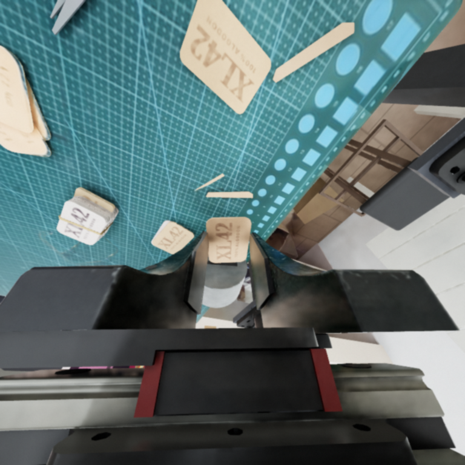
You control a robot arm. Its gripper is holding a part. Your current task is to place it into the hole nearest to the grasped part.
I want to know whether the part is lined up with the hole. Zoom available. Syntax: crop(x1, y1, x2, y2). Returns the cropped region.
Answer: crop(180, 200, 280, 300)
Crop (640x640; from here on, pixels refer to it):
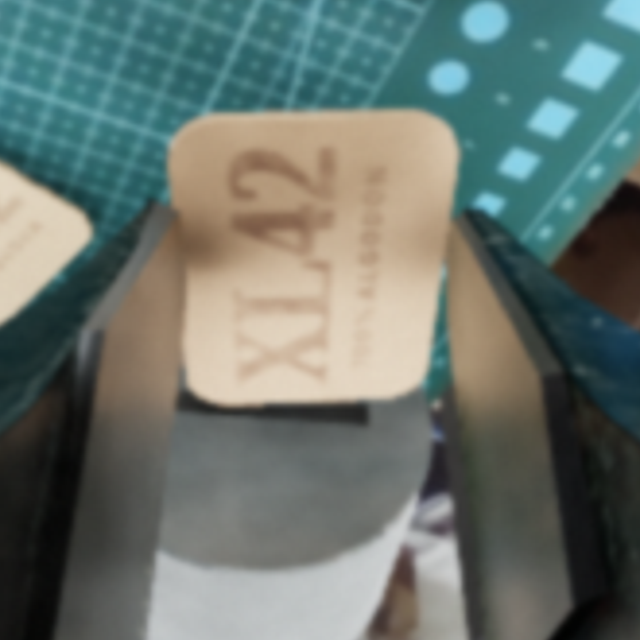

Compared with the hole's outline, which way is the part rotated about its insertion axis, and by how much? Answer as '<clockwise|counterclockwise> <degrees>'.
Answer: counterclockwise 3

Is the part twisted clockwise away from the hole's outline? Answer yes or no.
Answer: No

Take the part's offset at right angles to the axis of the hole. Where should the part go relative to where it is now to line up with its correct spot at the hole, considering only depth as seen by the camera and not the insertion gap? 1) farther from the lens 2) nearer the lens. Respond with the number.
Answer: 1

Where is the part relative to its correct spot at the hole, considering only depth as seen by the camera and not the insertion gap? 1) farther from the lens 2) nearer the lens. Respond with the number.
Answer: 2

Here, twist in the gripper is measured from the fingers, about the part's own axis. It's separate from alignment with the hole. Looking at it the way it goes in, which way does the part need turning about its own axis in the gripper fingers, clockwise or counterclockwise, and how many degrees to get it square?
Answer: 4° clockwise

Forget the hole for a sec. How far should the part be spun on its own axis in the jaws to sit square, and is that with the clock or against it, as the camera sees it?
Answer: 4 degrees with the clock

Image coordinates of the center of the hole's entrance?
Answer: (256, 406)

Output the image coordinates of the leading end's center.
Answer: (307, 398)

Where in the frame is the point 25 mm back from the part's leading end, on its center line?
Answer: (310, 294)

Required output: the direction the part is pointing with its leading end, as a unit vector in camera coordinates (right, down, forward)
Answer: [-0.04, 0.76, 0.65]

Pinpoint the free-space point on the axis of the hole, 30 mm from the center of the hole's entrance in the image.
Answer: (274, 295)

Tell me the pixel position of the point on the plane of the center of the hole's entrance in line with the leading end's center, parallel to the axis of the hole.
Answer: (294, 455)
